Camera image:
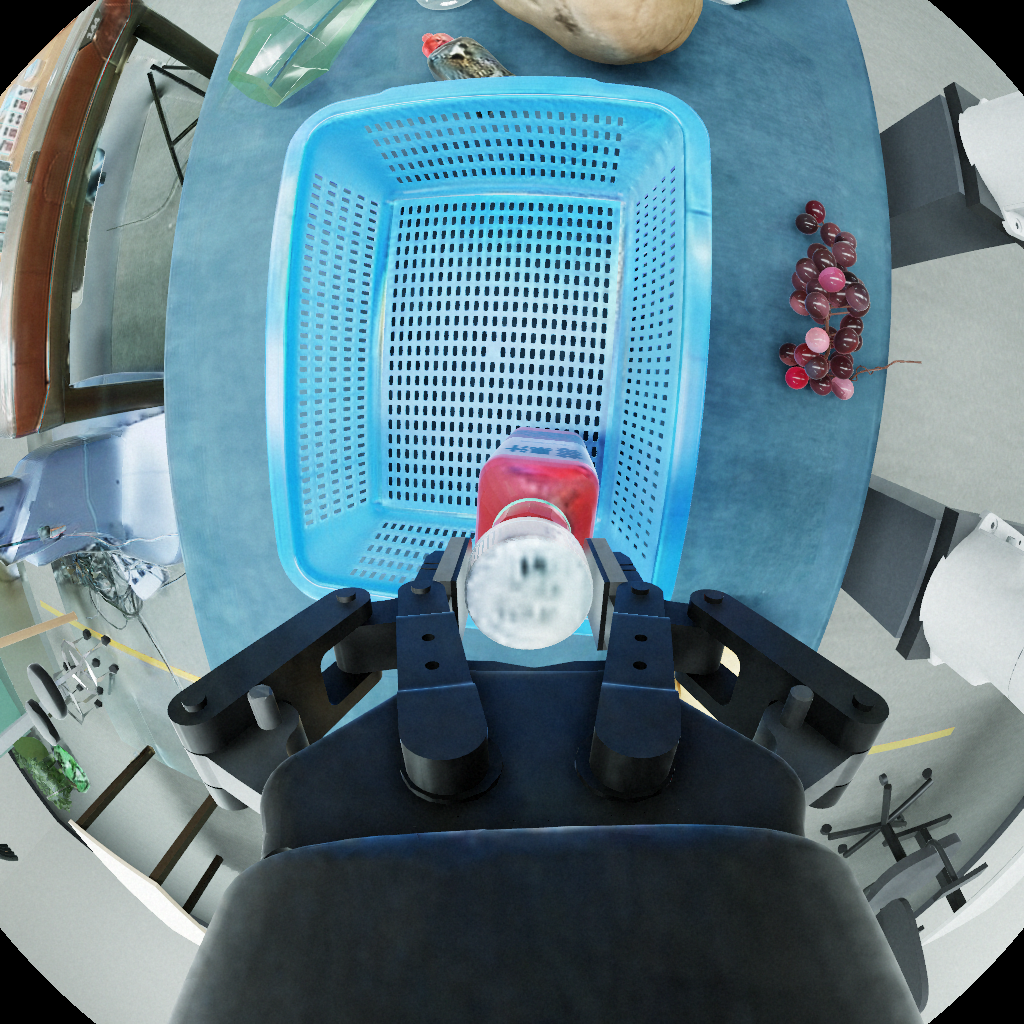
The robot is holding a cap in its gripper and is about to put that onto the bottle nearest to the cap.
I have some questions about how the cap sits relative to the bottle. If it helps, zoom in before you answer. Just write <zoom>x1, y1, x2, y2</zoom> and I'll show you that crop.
<zoom>440, 430, 670, 660</zoom>
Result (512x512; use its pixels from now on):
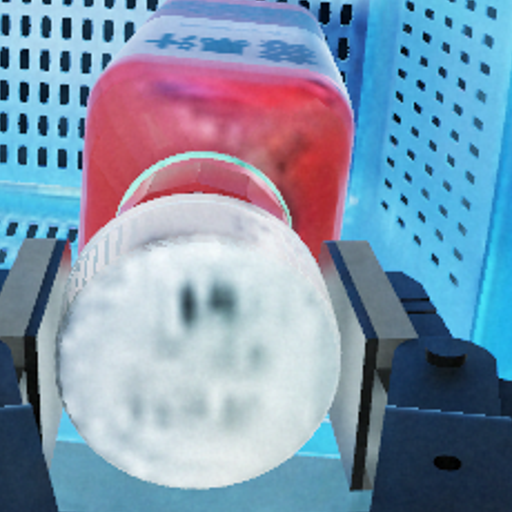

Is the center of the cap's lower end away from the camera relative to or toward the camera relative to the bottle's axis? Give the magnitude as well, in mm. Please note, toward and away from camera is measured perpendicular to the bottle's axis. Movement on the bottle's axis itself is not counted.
toward, 4.6 mm

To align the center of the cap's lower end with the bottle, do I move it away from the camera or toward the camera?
away

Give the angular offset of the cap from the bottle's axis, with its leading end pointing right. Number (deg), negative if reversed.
-6

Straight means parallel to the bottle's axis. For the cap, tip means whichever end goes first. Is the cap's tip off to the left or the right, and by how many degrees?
The left, 6°

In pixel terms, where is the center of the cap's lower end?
[195, 321]

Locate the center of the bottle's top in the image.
[195, 275]

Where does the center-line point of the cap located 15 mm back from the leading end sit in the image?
[198, 367]

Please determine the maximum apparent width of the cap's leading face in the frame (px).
267 px

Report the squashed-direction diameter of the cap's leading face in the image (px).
241 px

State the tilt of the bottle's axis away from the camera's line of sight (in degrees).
23°

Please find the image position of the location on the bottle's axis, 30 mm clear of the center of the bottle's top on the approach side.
[180, 350]

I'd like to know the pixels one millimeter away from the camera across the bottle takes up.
5.2

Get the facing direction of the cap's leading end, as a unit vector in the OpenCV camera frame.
[0.01, -0.29, 0.96]

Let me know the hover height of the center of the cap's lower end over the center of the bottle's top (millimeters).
28.6 mm

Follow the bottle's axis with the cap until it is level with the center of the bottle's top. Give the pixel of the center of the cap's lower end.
[207, 252]

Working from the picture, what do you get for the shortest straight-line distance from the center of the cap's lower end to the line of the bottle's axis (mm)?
4.8 mm
